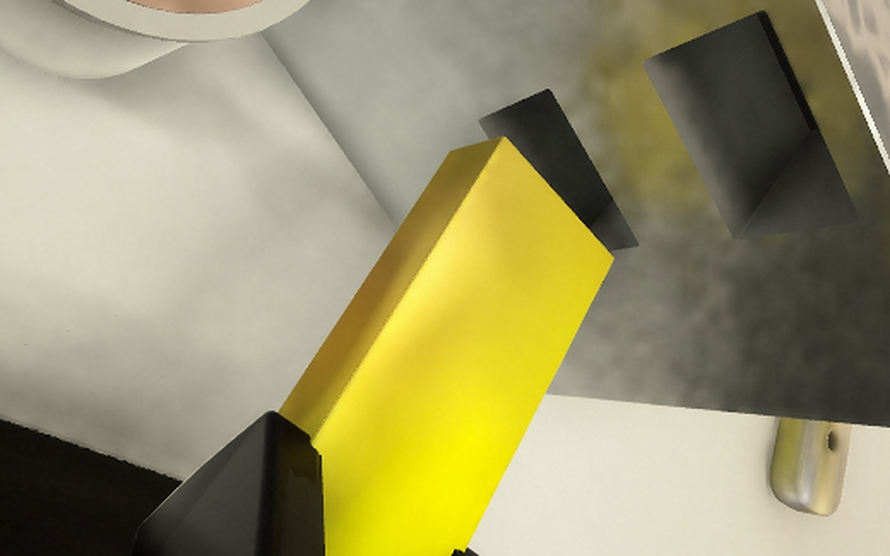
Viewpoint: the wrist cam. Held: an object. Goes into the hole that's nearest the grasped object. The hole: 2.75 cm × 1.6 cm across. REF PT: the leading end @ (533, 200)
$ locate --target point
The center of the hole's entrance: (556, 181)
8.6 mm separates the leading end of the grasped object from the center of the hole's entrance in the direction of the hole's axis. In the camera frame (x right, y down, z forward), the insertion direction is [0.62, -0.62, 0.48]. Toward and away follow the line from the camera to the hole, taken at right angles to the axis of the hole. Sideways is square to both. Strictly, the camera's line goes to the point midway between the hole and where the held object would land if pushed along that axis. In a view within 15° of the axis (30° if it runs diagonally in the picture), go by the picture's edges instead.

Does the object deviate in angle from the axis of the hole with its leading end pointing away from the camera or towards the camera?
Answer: Towards
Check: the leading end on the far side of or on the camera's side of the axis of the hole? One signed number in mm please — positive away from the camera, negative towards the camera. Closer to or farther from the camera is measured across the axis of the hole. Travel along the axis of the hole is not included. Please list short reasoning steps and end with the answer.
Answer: Leading end at (533, 200), hole at (556, 181)
Gap along the axis ≈ 8.6 mm
Pushed straight in, it lands at (566, 165)
Its miss has a component of 18.5 px towards the camera
Scale that way ≈ 4.61 px/mm
Offset = 18.5 / 4.61 = 4.0 mm
So: -4.0
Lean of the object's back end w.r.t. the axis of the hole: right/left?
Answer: Right
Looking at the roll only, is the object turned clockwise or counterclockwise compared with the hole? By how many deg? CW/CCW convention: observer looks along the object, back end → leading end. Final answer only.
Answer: Clockwise, 1°
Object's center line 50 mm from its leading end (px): (337, 531)
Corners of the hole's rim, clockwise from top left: (474, 116), (550, 88), (642, 249), (562, 258)
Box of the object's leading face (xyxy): [446, 129, 621, 258]
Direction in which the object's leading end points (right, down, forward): [0.50, -0.79, 0.36]
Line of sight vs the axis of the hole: 50°
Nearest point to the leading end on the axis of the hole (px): (524, 216)
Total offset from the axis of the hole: 4.0 mm
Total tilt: 14°
